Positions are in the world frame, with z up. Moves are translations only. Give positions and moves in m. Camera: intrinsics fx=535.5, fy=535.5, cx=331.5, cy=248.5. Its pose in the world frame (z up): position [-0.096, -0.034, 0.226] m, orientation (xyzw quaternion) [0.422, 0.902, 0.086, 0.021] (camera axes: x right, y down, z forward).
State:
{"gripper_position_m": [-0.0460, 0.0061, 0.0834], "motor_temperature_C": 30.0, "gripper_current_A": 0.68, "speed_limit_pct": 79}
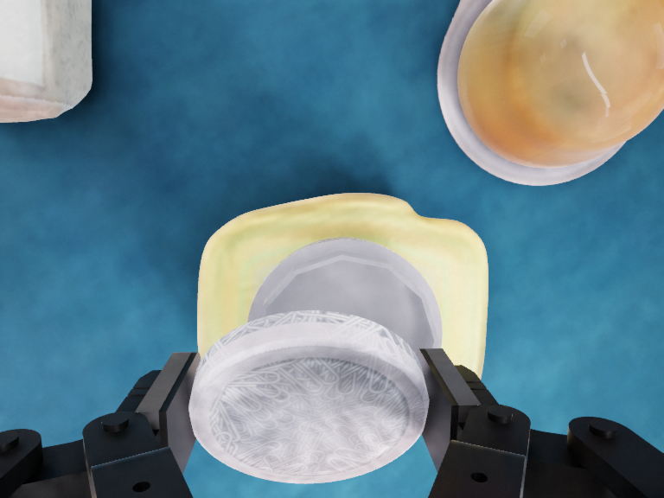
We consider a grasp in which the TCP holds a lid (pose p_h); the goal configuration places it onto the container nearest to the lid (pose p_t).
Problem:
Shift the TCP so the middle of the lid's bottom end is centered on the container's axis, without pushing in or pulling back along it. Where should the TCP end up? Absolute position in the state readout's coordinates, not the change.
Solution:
[-0.0585, 0.0099, 0.0834]

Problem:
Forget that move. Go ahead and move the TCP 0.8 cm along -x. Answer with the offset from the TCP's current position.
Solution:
[-0.0080, 0.0000, 0.0000]
